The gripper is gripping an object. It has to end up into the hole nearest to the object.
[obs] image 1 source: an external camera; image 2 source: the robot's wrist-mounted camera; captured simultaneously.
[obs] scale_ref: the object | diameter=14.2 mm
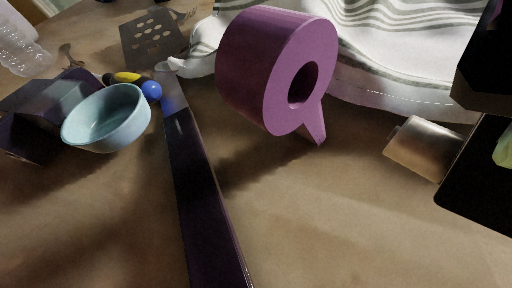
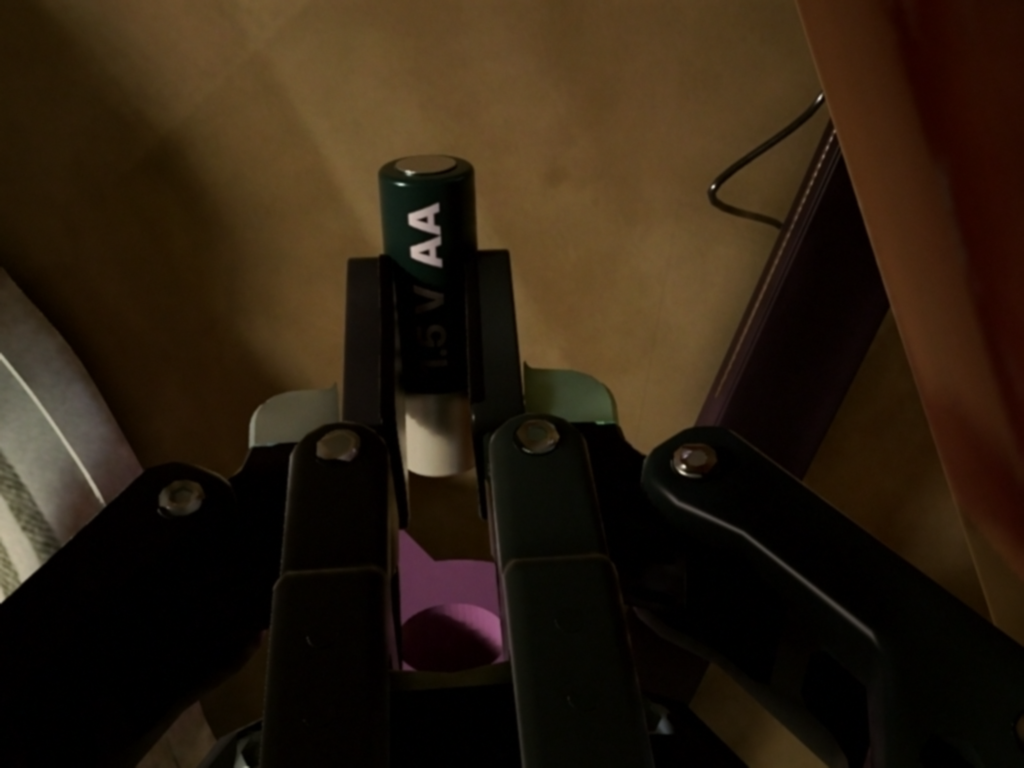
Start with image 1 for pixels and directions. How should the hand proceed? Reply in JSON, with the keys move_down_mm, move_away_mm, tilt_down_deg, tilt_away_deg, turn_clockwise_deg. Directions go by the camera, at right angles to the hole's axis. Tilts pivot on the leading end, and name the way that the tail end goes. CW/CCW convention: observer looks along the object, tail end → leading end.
{"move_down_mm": -1.7, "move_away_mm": -1.2, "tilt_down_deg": -1, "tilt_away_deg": -1, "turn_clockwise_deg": 0}
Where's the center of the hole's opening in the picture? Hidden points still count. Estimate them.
[303, 86]
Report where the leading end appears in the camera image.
[391, 132]
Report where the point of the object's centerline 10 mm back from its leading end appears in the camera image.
[427, 149]
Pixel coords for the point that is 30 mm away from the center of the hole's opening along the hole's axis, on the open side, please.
[378, 120]
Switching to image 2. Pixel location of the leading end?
[443, 463]
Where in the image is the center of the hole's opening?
[451, 638]
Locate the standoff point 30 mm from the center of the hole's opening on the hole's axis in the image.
[443, 495]
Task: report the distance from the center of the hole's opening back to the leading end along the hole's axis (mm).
35
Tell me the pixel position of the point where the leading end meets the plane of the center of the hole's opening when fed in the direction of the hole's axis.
[452, 630]
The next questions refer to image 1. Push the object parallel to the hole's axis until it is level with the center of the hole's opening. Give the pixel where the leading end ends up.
[302, 91]
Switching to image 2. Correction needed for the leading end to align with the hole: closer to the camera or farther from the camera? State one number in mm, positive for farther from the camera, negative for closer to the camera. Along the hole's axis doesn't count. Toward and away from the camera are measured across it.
-2
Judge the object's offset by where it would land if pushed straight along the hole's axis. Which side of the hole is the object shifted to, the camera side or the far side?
The far side, 2 mm.
